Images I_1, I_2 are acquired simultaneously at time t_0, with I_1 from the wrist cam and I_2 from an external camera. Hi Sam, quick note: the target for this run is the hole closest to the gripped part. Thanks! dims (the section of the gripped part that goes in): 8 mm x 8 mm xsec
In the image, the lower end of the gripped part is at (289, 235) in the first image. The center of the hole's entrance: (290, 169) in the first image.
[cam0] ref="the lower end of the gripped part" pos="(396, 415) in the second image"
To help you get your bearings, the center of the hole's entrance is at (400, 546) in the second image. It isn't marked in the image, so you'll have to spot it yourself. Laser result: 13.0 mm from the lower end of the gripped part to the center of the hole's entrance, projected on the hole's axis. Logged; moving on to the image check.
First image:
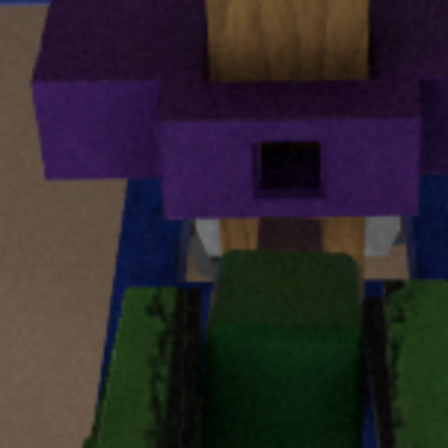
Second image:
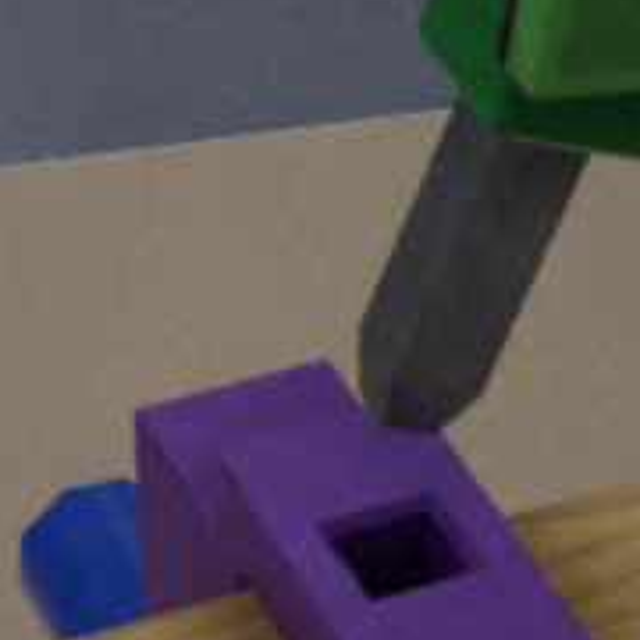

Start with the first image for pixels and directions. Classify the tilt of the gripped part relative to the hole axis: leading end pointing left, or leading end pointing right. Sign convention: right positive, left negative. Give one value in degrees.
1

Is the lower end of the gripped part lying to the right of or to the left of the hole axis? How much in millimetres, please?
0.0 mm

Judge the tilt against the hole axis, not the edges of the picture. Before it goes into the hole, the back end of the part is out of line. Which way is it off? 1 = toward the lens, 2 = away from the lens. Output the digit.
1

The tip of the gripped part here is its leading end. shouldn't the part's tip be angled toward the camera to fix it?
yes

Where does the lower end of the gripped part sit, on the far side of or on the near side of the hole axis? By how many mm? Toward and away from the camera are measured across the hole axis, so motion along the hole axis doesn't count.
0.3 mm to the far side

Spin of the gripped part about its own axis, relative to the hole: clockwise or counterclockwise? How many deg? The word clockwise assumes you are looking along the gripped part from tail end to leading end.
3° clockwise
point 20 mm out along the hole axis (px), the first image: (289, 270)
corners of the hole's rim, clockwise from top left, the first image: (255, 144), (323, 143), (324, 195), (257, 195)
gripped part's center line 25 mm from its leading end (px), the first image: (287, 304)
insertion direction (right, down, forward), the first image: [-0.02, -0.60, 0.80]
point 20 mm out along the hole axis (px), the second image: (398, 342)
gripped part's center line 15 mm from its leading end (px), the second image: (468, 251)
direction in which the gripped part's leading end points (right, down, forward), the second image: [-0.38, 0.85, 0.37]
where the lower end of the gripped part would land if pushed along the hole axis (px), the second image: (397, 546)
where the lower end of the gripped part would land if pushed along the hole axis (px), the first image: (290, 171)

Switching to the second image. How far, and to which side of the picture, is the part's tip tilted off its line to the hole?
22° to the left

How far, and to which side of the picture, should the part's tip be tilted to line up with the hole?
22° to the right
